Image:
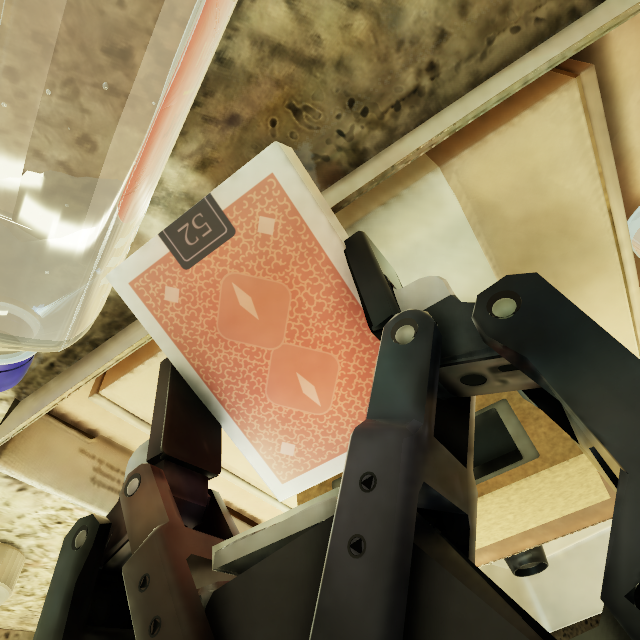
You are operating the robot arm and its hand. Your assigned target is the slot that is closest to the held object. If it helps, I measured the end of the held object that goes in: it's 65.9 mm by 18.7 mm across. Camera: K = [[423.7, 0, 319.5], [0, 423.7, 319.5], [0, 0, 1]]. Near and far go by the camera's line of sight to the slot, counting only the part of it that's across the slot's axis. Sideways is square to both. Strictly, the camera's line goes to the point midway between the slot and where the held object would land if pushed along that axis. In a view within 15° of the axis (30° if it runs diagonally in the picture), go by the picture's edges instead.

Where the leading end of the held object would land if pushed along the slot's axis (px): [410, 487]
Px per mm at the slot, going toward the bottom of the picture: 2.6
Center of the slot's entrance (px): [422, 471]
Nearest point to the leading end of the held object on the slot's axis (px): [378, 429]
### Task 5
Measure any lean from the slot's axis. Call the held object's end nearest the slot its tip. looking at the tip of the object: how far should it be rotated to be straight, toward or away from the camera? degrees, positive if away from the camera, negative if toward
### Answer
+23°
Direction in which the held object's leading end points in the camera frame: [0.56, 0.81, 0.16]
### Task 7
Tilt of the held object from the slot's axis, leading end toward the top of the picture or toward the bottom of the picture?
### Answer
Down
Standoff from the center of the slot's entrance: 35 mm
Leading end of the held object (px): [363, 447]
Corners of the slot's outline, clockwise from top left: [341, 480], [494, 406], [524, 459], [350, 535]
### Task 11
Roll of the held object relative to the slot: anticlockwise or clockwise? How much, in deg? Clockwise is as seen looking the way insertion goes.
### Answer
0 deg
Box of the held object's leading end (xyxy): [279, 389, 456, 503]
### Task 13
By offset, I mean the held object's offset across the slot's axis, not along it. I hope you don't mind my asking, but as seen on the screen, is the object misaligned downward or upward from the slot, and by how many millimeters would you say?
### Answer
Downward, 8 mm
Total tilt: 26 deg
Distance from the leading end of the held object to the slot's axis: 8 mm
